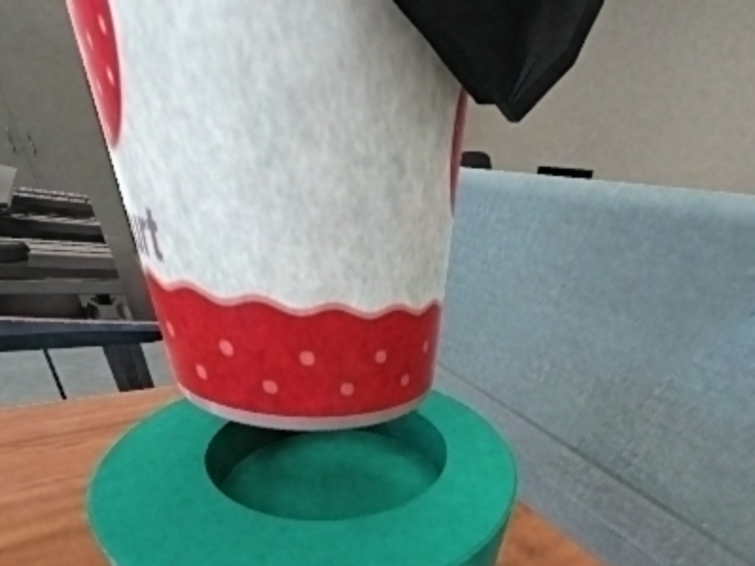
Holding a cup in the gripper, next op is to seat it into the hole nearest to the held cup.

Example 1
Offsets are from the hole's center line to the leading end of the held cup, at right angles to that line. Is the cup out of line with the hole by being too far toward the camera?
No
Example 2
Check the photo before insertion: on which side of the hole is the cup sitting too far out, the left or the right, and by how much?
The left, 3 mm
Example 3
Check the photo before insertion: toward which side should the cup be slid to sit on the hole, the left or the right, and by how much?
The right, 3 mm
